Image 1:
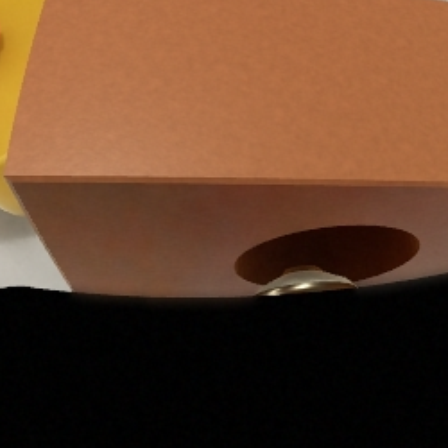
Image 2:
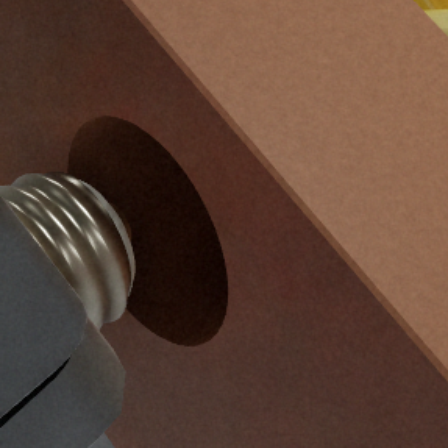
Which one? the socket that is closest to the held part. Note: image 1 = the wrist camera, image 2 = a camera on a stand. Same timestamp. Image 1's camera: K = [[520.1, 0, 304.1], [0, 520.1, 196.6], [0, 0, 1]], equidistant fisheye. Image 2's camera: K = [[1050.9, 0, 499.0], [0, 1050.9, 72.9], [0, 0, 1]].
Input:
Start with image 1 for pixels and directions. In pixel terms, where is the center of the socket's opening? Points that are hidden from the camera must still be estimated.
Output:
(327,261)
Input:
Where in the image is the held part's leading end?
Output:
(301,267)
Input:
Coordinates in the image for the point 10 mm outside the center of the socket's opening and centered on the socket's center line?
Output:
(334,310)
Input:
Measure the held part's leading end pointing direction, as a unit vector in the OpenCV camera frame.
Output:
[-0.11, -0.92, 0.38]
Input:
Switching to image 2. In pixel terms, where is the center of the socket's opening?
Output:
(143,233)
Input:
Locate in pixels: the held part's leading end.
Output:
(120,221)
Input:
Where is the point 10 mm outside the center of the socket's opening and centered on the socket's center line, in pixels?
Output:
(83,264)
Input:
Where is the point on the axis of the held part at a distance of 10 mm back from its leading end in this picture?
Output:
(60,253)
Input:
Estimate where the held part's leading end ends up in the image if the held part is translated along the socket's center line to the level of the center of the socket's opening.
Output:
(120,221)
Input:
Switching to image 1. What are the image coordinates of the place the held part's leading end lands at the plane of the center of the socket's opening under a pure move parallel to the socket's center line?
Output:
(301,267)
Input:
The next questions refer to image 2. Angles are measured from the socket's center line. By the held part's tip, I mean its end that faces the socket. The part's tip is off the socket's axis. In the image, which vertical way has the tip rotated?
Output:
Up
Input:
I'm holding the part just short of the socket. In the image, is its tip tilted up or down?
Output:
Up
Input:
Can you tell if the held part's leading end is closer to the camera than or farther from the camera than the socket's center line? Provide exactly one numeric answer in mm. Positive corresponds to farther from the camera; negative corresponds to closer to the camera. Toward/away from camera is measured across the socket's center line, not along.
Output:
+5
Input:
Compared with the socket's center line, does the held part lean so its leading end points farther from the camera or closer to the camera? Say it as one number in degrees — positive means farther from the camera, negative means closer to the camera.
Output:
-2
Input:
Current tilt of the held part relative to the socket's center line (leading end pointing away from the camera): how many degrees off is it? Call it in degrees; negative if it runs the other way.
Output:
-2
